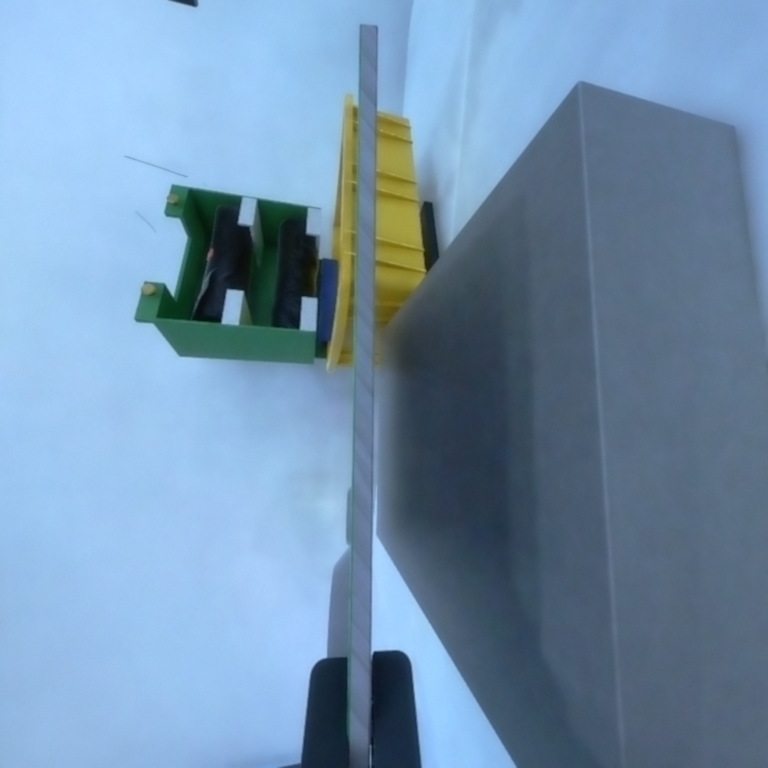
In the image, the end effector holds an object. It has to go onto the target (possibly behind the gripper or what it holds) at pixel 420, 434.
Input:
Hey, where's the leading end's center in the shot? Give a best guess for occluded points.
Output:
(365, 426)

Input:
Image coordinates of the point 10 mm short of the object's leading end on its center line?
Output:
(346, 426)

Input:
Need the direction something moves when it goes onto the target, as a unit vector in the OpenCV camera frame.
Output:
[0.97, 0.05, 0.22]

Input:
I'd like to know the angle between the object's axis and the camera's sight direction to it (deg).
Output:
89.2 degrees

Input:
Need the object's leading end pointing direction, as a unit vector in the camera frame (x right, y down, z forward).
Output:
[1.00, 0.01, 0.07]

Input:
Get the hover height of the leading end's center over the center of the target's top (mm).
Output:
35.7 mm

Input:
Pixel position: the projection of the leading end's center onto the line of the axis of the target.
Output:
(360, 433)

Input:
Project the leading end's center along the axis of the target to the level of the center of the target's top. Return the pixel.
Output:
(429, 427)

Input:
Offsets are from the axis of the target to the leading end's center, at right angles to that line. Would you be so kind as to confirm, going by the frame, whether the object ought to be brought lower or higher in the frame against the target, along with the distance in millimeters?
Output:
Lower, 3.8 mm

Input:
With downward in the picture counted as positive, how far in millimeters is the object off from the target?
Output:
-3.8 mm

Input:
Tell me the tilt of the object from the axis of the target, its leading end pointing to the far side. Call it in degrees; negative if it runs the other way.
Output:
-8.8

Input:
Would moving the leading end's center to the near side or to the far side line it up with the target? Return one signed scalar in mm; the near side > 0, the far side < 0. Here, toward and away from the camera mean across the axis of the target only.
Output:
-14.2

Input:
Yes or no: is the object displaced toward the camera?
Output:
Yes

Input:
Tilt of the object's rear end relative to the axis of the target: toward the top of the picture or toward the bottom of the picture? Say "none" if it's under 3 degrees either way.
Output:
none

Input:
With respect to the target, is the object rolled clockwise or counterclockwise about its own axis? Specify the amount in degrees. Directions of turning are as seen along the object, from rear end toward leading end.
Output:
Clockwise, 0.8 degrees
